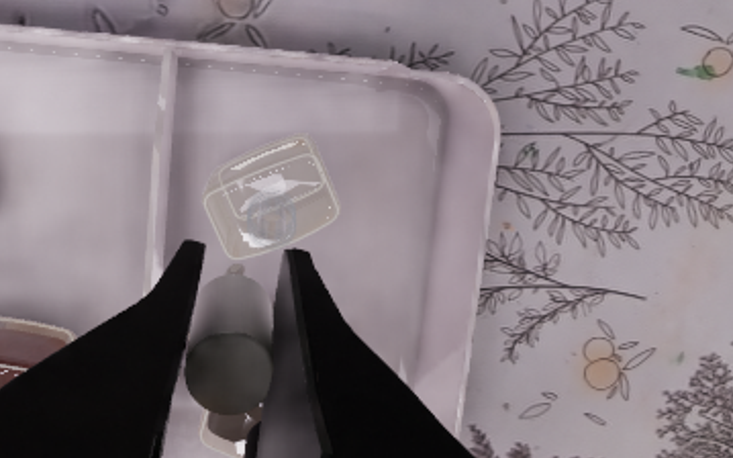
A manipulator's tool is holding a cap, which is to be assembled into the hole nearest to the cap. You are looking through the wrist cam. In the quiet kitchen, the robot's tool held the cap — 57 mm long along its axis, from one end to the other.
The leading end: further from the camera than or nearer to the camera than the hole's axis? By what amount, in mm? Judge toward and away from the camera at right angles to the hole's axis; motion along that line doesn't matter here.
8.3 mm further
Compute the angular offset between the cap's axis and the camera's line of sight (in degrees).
18.3
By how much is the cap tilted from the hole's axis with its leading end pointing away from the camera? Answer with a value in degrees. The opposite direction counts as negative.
0.6
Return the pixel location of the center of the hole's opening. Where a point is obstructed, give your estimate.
(271, 227)
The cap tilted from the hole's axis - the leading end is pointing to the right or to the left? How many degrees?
1.0 degrees left
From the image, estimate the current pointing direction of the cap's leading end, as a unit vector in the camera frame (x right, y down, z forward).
[-0.06, -0.20, 0.98]
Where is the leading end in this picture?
(234, 267)
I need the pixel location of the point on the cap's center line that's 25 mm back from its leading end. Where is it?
(233, 307)
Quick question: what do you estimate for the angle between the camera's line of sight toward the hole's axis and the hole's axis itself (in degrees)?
16.7
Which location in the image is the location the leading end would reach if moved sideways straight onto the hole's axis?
(271, 233)
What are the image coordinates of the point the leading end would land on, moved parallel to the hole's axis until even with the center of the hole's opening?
(235, 261)
